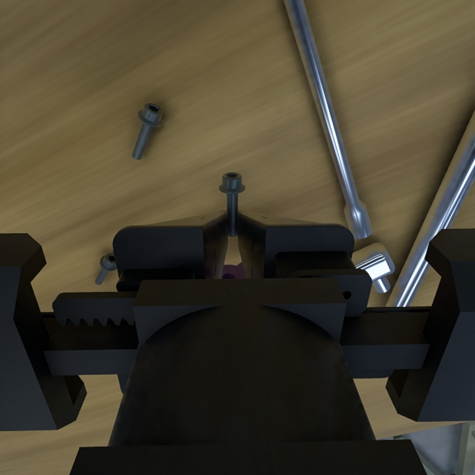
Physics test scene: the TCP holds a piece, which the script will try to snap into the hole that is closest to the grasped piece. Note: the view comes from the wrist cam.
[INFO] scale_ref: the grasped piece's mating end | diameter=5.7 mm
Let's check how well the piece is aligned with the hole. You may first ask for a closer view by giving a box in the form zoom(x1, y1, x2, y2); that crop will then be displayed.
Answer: zoom(170, 160, 310, 300)
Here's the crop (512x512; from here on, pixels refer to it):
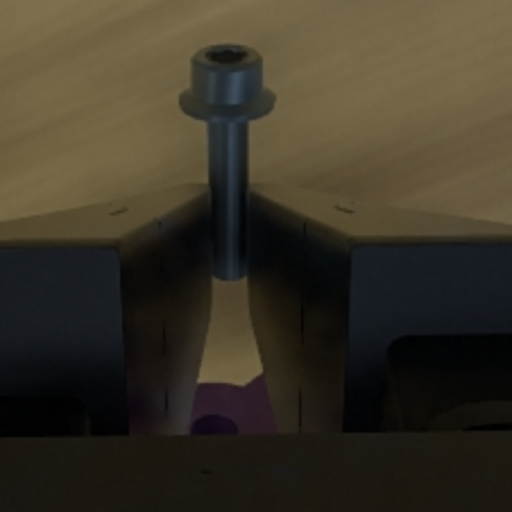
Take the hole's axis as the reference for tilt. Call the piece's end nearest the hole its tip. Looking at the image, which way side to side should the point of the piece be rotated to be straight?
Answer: Left
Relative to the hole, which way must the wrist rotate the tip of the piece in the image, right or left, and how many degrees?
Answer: Left, 2 degrees
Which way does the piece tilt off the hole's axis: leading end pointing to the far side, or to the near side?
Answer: Near side
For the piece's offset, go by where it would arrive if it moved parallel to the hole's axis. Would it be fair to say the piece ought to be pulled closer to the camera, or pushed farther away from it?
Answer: pulled
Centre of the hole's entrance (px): (214, 430)
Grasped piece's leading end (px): (229, 271)
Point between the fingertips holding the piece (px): (233, 208)
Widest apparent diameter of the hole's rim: 49 px
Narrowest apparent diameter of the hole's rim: 34 px
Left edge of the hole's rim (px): (189, 430)
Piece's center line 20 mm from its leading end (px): (227, 145)
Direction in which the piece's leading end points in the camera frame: [0.01, 0.86, 0.51]
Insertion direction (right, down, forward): [-0.03, 0.80, 0.60]
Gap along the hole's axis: 25 mm
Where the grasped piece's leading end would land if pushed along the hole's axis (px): (225, 400)
